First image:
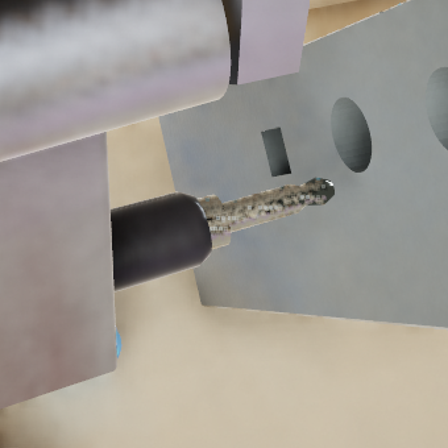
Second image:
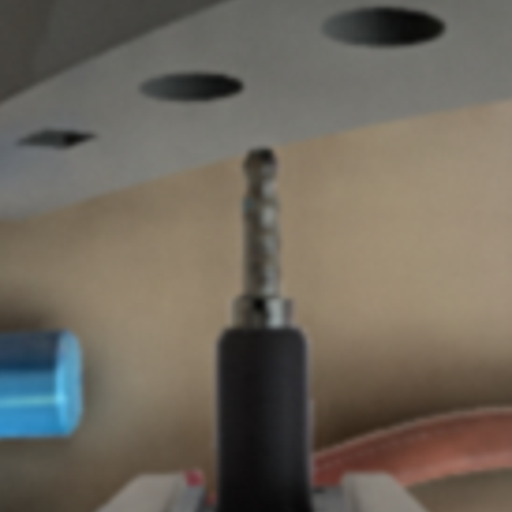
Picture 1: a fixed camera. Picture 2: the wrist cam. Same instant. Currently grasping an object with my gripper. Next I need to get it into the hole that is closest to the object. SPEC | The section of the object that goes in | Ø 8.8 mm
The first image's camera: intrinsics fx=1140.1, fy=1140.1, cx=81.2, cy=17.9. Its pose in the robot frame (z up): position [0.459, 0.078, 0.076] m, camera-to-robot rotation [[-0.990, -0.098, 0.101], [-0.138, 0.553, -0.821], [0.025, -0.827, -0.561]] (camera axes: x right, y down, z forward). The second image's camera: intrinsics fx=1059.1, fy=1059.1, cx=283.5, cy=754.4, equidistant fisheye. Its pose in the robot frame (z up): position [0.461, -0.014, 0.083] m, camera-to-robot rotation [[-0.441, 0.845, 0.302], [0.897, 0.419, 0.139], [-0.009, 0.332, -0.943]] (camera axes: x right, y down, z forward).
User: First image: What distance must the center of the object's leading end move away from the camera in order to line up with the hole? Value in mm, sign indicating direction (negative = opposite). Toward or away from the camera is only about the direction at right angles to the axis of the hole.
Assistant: 3
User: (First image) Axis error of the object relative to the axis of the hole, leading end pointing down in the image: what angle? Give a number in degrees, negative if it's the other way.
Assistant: -3
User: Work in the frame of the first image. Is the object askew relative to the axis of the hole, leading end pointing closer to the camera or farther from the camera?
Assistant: Closer
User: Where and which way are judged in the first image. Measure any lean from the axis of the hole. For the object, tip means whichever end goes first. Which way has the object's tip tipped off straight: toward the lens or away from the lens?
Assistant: Toward the lens, by 3°.
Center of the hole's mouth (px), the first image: (350, 134)
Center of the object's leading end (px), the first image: (332, 187)
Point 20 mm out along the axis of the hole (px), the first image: (202, 167)
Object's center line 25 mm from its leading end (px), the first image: (135, 243)
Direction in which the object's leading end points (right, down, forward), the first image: [0.95, -0.22, 0.23]
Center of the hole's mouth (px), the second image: (191, 87)
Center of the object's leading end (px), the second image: (260, 147)
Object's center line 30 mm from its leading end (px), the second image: (263, 461)
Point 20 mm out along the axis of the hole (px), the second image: (194, 296)
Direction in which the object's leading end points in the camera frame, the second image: [-0.01, -0.92, -0.40]
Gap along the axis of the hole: 6 mm
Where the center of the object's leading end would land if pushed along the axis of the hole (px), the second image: (259, 90)
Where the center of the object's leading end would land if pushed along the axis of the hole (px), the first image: (374, 177)
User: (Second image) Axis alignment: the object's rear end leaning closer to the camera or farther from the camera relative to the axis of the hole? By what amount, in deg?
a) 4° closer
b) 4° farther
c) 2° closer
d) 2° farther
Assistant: b
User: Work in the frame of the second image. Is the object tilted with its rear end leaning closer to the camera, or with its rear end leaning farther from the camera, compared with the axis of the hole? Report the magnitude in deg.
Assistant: Farther, 4°
